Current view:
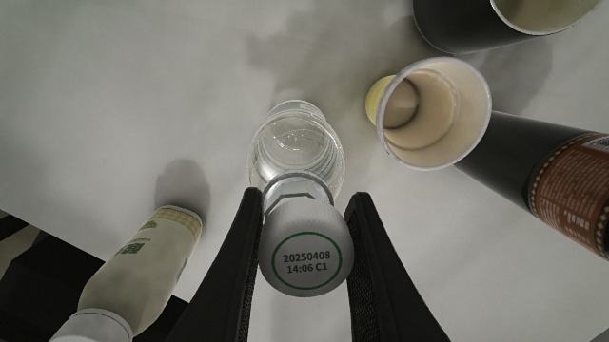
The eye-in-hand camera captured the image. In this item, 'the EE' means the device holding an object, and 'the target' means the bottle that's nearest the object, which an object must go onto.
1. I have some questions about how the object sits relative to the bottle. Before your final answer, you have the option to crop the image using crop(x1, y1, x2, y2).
crop(230, 160, 380, 310)
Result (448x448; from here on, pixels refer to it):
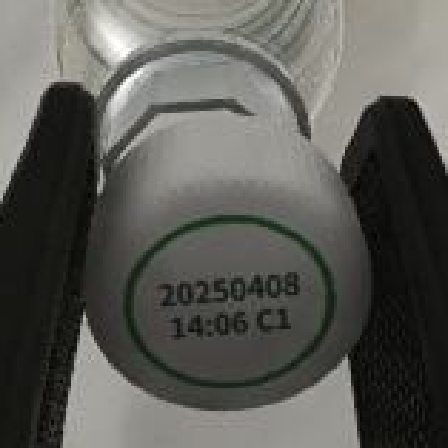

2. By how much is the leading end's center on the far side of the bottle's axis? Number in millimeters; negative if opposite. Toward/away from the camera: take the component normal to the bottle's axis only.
2

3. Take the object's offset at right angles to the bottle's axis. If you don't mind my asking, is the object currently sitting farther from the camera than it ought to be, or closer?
farther

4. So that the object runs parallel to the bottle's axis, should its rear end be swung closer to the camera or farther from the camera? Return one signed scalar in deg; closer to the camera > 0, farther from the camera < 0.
1

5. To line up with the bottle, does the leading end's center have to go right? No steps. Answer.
No
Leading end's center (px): [223, 228]
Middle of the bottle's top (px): [200, 189]
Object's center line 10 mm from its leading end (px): [227, 280]
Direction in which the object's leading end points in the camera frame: [-0.05, -0.35, 0.93]
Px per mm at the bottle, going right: 8.0
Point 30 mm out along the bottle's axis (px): [203, 356]
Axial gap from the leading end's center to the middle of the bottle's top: 6 mm
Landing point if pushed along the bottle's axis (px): [221, 202]
